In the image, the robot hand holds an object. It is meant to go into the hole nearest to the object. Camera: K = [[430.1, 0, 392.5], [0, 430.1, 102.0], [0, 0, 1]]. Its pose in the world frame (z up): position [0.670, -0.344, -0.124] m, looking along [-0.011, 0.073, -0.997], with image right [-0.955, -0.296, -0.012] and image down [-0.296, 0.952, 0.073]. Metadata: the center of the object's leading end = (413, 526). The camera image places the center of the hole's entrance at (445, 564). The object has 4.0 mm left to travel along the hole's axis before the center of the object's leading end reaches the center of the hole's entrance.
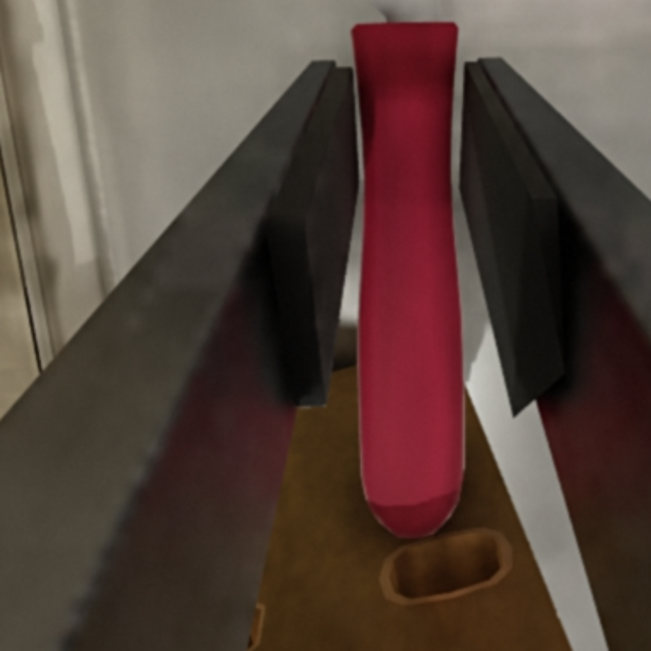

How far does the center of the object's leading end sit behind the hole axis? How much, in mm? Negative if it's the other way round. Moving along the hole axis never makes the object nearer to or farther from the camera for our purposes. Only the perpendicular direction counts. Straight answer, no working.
5.0
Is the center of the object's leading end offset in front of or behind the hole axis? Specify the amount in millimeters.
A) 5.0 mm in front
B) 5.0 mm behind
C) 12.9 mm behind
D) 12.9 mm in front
B
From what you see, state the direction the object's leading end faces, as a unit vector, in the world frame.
[-0.31, 0.95, -0.08]
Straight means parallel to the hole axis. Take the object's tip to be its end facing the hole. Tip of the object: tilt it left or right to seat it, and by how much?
Right by 10°
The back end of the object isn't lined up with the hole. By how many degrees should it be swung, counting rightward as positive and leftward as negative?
-10°
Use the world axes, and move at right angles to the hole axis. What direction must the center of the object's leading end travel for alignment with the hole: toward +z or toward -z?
+z
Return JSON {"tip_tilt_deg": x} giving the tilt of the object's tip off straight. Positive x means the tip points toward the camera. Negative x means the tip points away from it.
{"tip_tilt_deg": -6}
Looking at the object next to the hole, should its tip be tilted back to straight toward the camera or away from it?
Its tip should be tilted back toward the camera.
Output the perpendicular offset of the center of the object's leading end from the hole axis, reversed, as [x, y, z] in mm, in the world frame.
[-4.7, -2.6, 4.2]
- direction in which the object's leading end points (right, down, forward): [0.02, 0.99, 0.15]
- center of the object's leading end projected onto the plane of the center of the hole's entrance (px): (417, 544)
